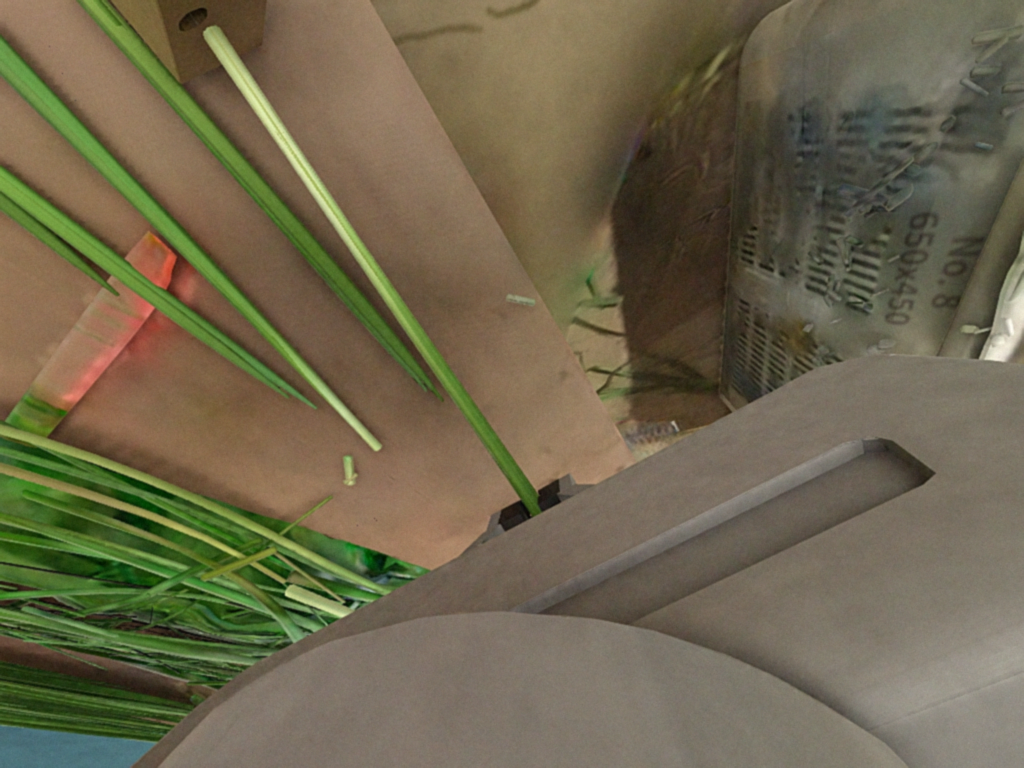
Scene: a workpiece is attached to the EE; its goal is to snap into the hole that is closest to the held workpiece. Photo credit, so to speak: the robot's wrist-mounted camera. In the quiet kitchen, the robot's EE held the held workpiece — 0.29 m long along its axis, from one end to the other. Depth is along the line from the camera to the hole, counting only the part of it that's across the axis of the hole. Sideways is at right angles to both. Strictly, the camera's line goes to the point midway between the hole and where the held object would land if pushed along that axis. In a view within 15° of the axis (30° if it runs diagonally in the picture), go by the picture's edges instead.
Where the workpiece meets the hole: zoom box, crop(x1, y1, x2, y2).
crop(110, 0, 300, 190)
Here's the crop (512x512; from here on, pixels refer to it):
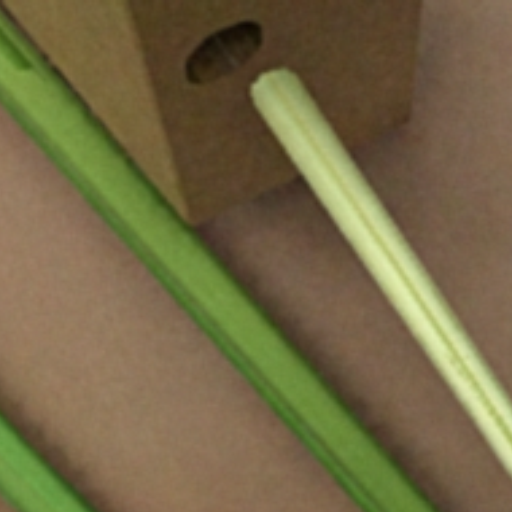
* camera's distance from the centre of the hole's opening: 15.5 cm
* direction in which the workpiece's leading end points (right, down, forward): [-0.50, -0.81, -0.31]
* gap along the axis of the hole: 2.8 mm
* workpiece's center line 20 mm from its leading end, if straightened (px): (438, 305)
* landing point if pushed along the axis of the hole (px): (239, 41)
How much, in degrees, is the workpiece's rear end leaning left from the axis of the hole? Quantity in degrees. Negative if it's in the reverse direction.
4
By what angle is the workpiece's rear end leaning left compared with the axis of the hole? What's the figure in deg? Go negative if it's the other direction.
4
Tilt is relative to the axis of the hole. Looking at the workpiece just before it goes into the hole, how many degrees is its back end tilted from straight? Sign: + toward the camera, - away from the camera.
+14°
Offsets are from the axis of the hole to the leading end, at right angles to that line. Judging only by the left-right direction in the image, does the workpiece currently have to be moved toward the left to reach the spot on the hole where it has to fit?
Yes
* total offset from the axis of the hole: 1.8 mm
